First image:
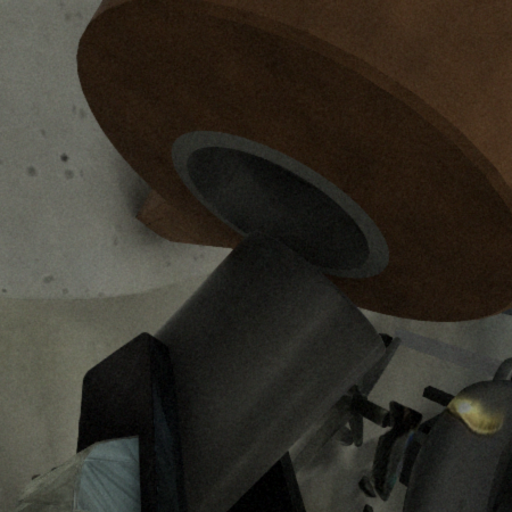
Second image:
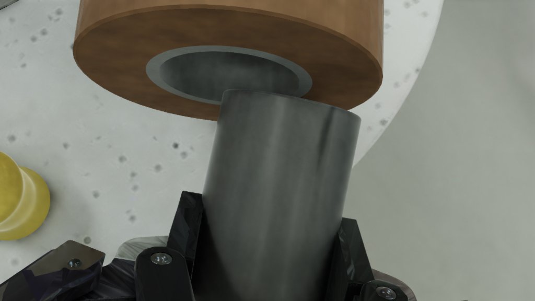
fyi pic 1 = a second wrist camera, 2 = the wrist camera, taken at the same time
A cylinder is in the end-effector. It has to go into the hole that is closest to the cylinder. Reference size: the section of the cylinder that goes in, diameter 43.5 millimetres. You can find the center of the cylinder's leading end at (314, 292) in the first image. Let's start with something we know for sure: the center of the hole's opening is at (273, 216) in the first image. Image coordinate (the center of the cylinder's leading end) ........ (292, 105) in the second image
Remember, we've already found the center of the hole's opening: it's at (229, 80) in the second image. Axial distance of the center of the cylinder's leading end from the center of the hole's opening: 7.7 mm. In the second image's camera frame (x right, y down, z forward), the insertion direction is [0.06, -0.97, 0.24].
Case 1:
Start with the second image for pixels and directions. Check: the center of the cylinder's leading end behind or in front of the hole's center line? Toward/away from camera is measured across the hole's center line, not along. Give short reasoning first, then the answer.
The second image: leading end at (292, 105), hole at (229, 80)
The first image: leading end at (314, 292), hole at (273, 216)
Let g be the gap along the axis, d the offset away from the second image's camera, and s the offset to the right in the second image
s ≈ 20.2 mm
In the second image it looks 5.9 mm out along the axis: 0.94 g + 0.35 d - 0.02 s = 5.9
In the first image it looks 18.1 mm across the axis (right is positive): -0.58 d + 0.82 s = 18.1
Solving: g = 7.7 mm, d = -2.6 mm
Answer: in front
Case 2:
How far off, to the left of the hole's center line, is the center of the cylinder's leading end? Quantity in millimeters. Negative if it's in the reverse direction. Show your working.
Leading end at (292, 105), hole at (229, 80)
Gap along the axis ≈ 7.7 mm
Pushed straight in, it lands at (293, 81)
Its miss has a component of 64.0 px to the right
Scale that way ≈ 3.17 px/mm
Offset = 64.0 / 3.17 = 20.2 mm
Answer: -20.2
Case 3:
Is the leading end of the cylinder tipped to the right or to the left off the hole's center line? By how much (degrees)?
right, 8 degrees
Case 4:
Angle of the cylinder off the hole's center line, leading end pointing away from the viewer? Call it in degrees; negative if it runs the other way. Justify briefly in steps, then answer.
If it were straight, the cylinder would be seen about 71° from end-on
It's seen about 83° from end-on
Its tail end leans 83 - 71 = 12° away from the viewer, so its leading end points toward the viewer
Answer: -12
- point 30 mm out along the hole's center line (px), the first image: (206, 333)
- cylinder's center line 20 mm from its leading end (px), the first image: (257, 350)
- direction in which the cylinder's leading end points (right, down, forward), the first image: [0.69, -0.72, -0.08]
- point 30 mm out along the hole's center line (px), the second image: (221, 172)
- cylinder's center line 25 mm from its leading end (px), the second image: (276, 184)
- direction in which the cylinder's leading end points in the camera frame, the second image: [0.20, -0.98, 0.03]
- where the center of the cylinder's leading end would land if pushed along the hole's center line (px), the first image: (329, 265)
